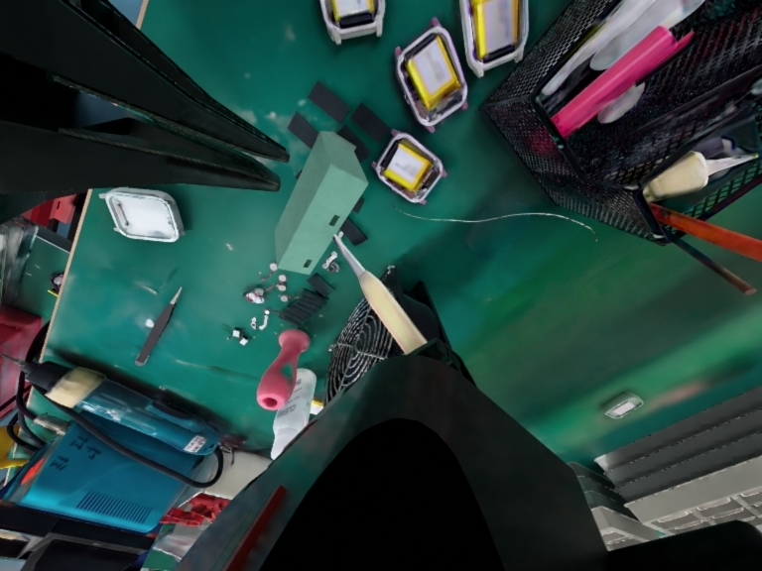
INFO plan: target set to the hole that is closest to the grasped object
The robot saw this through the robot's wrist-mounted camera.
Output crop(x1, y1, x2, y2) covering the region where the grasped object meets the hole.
crop(280, 200, 380, 300)
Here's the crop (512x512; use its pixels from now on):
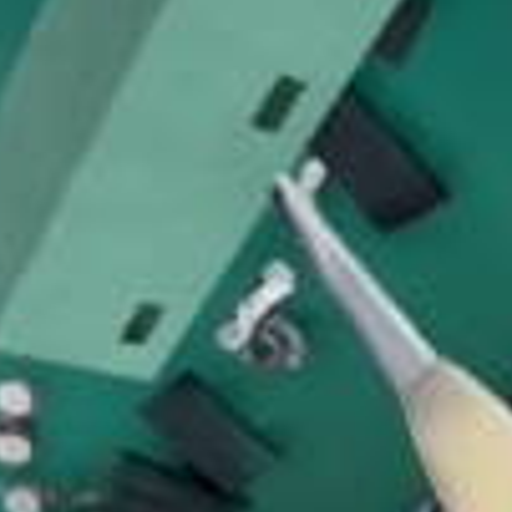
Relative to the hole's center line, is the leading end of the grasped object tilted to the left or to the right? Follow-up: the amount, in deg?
17 deg left
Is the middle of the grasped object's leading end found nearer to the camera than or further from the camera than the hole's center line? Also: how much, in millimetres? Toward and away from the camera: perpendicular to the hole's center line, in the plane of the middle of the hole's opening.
6 mm further
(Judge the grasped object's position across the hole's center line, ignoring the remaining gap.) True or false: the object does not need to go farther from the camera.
True
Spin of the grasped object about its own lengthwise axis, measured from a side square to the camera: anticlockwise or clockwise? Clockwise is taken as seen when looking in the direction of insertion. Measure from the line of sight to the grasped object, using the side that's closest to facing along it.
anticlockwise
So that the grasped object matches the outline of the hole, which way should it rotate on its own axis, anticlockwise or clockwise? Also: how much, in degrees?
Unclear from this view: probably between 4 deg clockwise and 26 deg anticlockwise. A closer look or another angle would help.
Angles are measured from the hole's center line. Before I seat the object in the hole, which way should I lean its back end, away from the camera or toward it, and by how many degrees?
Toward the camera, by 5 degrees.
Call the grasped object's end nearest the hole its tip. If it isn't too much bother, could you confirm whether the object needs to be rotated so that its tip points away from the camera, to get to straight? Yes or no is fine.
Yes
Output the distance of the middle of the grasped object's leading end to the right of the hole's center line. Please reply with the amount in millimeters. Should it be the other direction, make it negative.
-2
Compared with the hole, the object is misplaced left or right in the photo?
Left
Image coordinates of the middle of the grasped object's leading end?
[276, 182]
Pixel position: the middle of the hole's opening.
[278, 104]
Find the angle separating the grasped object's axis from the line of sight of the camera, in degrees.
49
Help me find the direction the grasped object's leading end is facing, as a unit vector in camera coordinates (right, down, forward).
[-0.54, -0.71, 0.44]
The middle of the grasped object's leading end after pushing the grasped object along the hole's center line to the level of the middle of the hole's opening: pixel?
[269, 154]
